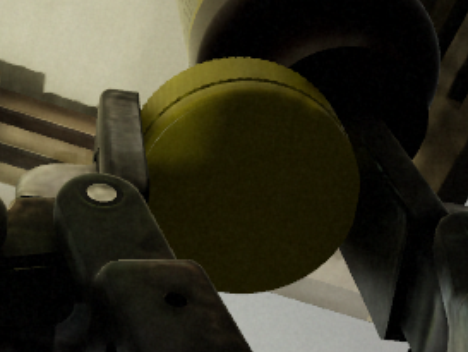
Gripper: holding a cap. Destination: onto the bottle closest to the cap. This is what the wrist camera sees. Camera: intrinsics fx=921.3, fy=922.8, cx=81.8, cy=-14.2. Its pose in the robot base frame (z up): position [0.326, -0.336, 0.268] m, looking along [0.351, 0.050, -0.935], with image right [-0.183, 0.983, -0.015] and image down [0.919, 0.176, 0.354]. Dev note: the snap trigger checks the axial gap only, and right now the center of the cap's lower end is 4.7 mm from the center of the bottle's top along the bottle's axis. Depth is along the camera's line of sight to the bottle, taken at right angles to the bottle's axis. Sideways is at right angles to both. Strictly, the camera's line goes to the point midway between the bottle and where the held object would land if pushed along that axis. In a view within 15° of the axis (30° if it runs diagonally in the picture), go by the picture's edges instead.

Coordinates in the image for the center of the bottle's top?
(341, 124)
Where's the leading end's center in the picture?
(234, 158)
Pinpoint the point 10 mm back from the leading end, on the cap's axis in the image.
(242, 184)
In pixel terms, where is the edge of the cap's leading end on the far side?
(269, 247)
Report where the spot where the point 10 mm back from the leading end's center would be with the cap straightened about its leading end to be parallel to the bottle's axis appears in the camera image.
(242, 188)
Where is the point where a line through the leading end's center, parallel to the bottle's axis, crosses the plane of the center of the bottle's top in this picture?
(230, 145)
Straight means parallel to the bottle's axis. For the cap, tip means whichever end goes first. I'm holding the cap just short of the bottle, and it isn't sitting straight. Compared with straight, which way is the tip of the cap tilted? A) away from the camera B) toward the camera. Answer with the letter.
A
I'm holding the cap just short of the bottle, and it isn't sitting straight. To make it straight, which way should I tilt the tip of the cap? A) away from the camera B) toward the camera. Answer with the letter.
B
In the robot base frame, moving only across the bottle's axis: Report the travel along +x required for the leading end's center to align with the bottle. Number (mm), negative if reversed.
-8.3
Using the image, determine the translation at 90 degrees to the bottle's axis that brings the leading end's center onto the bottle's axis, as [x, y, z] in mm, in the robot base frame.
[-8.3, 19.3, 0.0]
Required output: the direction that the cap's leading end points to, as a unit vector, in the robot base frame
[0.08, 0.02, -1.00]
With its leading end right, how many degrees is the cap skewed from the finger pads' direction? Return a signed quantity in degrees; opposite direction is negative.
0
